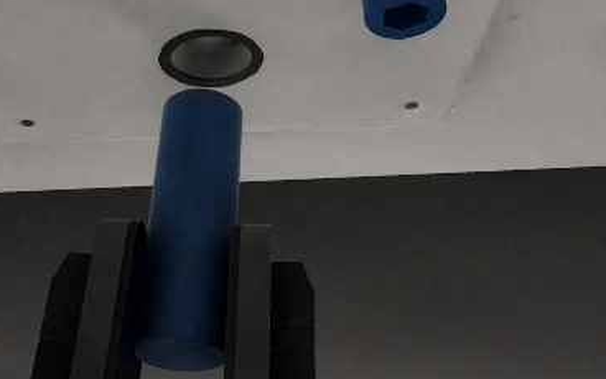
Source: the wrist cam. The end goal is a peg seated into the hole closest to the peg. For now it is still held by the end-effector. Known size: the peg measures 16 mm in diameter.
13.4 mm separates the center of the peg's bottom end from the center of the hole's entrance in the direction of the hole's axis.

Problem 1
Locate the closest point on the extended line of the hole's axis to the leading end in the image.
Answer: (212, 115)
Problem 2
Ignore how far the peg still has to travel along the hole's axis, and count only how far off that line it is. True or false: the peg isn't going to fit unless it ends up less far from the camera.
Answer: False
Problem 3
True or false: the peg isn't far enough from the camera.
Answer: True
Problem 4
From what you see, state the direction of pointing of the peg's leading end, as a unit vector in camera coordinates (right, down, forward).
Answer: [0.06, -0.81, 0.58]
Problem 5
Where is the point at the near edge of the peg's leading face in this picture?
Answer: (202, 86)
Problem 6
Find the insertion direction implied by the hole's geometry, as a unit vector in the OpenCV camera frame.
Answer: [-0.03, -0.88, 0.47]
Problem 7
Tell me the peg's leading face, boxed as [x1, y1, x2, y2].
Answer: [163, 86, 242, 135]
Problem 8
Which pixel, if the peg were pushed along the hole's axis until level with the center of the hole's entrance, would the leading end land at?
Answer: (202, 55)
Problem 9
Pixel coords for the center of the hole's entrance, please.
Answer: (211, 60)
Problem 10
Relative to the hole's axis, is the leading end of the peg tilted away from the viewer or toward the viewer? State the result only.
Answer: Away
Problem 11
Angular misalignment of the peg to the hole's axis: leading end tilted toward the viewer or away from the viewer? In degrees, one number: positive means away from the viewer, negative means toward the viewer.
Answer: 7
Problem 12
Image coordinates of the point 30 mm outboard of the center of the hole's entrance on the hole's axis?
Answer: (214, 191)
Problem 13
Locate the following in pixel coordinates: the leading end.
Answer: (203, 111)
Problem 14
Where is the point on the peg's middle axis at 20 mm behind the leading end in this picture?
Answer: (195, 198)
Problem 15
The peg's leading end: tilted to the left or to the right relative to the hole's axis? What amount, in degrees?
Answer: 5 degrees right
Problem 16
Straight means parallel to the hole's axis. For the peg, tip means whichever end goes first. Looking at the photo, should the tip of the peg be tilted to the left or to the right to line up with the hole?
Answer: To the left.
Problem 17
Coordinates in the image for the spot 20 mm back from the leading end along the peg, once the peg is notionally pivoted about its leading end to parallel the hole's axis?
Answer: (204, 204)
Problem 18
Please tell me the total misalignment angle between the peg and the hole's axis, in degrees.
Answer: 9
